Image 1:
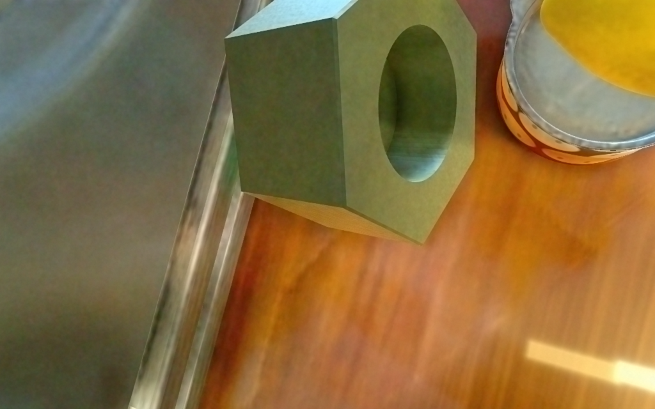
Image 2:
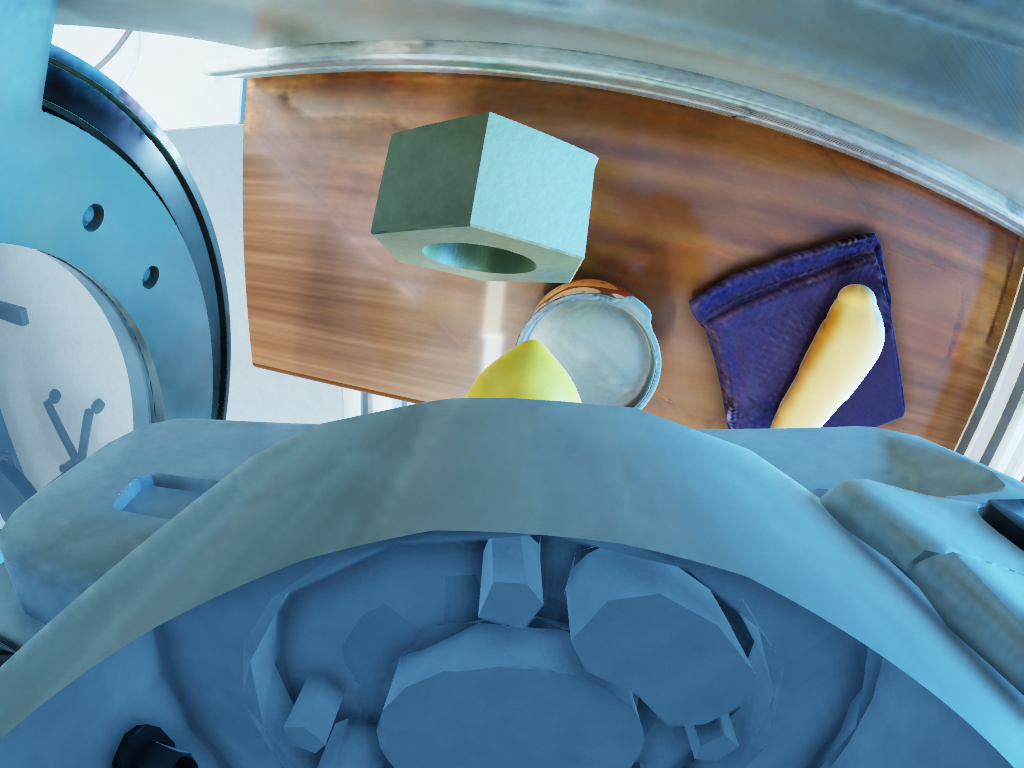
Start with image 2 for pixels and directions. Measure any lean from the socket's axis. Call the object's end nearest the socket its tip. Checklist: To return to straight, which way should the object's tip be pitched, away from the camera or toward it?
The tip should be pitched 4° toward the camera.
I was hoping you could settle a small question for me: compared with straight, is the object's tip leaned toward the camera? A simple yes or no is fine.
No
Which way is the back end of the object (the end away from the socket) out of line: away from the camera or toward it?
Toward it
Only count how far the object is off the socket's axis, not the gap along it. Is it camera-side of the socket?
Yes.
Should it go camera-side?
No.
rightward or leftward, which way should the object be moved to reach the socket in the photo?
leftward
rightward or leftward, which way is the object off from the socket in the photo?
rightward
